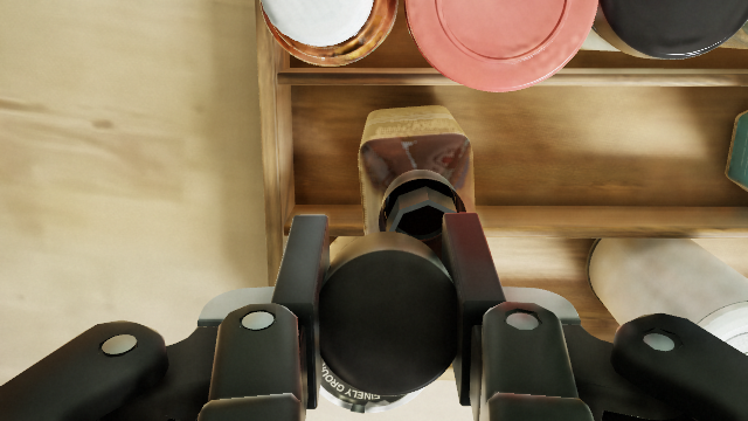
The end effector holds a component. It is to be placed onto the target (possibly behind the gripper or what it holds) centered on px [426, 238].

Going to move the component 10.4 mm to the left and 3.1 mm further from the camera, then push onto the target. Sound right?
No. That move goes the wrong way. Tilt the component's back end 6° further from the camera, pivoting on its leading end. Shift the component 10.4 mm to the right and 3.1 mm further from the camera. Then guide it straight on.
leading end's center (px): (386, 293)
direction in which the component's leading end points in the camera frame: [0.01, -0.16, 0.99]
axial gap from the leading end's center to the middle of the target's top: 45.2 mm
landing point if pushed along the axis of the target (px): (387, 230)
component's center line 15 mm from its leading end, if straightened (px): (386, 324)
